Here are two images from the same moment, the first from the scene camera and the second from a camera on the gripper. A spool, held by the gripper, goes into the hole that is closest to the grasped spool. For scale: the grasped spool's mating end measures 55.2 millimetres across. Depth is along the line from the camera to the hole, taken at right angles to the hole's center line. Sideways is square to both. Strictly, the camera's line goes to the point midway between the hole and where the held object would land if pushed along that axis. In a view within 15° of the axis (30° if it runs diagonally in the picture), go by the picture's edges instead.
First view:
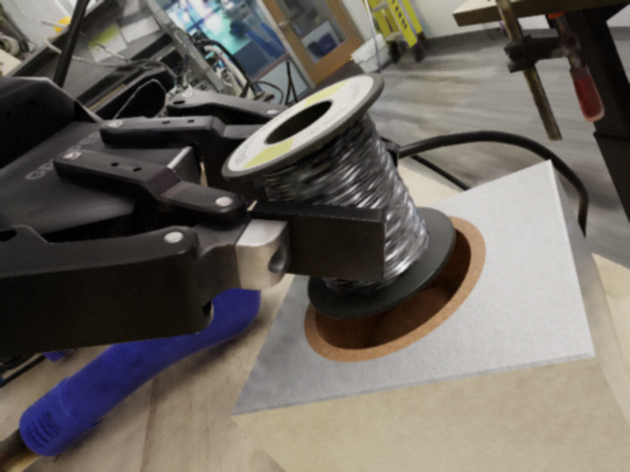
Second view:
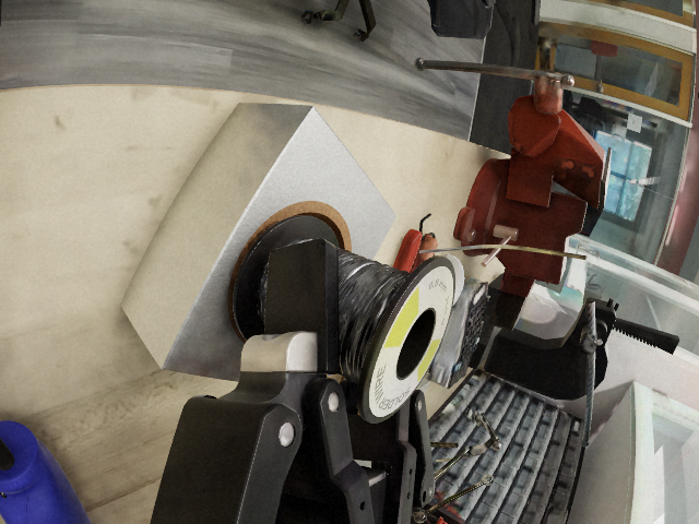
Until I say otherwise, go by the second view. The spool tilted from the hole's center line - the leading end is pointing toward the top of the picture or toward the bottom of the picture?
down

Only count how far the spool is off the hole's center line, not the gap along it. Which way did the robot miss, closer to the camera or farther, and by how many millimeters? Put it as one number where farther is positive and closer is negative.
-7.1 mm
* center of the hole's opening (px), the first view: (387, 280)
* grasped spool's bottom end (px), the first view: (378, 260)
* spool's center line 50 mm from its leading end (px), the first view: (305, 137)
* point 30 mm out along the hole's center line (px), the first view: (340, 212)
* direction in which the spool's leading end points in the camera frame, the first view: [0.49, 0.76, 0.42]
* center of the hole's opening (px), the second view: (297, 281)
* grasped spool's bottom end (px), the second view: (291, 285)
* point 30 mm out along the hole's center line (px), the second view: (353, 312)
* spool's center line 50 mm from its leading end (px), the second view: (403, 338)
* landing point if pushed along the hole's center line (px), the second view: (284, 280)
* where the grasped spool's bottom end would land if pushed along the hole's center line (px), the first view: (384, 269)
